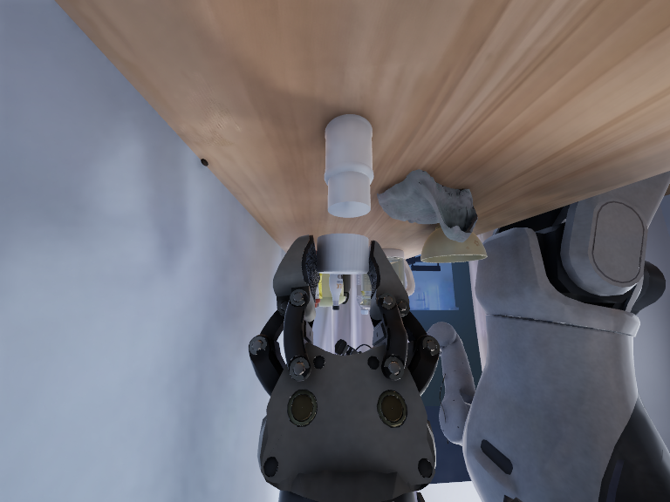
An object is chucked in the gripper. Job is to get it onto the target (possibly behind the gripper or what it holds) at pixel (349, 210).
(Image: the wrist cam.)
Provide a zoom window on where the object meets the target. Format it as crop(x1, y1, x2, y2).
crop(280, 170, 410, 300)
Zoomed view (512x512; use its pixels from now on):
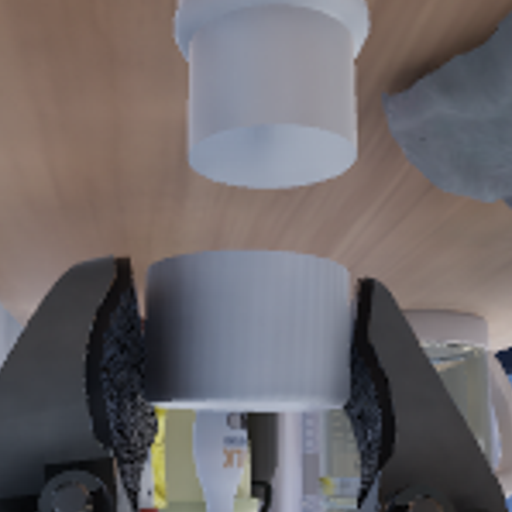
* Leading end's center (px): [246, 274]
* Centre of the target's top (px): [271, 159]
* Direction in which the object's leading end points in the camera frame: [0.02, -0.99, 0.16]
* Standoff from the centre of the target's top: 23.2 mm
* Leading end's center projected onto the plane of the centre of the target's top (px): [246, 153]
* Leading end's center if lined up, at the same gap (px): [272, 277]
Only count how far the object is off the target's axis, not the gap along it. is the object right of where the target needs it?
no
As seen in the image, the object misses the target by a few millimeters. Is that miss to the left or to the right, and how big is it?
To the left, 4.7 mm
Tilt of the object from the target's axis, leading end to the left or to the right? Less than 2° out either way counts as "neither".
neither
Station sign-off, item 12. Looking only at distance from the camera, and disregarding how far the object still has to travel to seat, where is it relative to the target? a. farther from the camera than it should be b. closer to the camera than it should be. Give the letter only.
b
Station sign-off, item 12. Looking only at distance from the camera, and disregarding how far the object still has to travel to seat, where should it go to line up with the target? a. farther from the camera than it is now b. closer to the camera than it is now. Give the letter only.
a
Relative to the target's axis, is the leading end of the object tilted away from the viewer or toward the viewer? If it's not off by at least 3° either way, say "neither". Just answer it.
neither
